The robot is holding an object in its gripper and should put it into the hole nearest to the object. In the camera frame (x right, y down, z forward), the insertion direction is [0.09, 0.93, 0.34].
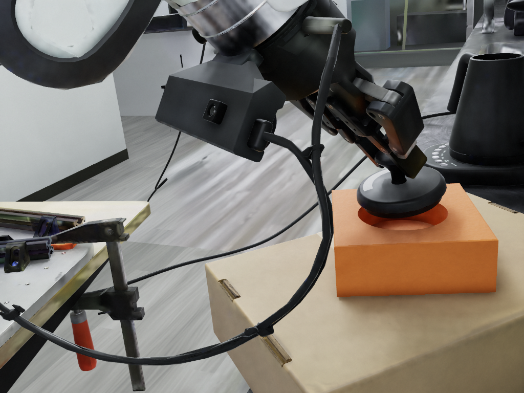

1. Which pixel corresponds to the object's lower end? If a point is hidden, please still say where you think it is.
[401, 198]
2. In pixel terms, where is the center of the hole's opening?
[402, 212]
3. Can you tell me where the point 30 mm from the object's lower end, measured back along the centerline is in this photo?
[396, 167]
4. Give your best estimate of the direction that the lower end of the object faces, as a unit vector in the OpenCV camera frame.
[0.24, 0.88, 0.41]
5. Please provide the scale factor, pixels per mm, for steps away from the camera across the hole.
0.4
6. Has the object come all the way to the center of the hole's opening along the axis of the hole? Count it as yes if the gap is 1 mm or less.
No
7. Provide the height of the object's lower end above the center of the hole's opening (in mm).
12 mm
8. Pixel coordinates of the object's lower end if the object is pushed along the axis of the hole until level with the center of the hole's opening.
[402, 212]
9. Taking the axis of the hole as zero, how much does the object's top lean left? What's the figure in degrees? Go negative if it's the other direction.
+7
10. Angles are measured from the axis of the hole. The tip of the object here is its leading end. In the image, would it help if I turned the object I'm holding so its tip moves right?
No
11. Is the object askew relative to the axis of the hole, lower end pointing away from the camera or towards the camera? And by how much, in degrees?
Away, 7 degrees
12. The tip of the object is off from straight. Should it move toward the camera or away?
toward
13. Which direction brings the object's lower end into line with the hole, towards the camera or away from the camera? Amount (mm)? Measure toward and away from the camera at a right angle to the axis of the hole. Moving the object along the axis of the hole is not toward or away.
Unclear from this view: somewhere between 5 mm towards and 5 mm away. A closer look or another angle would help.
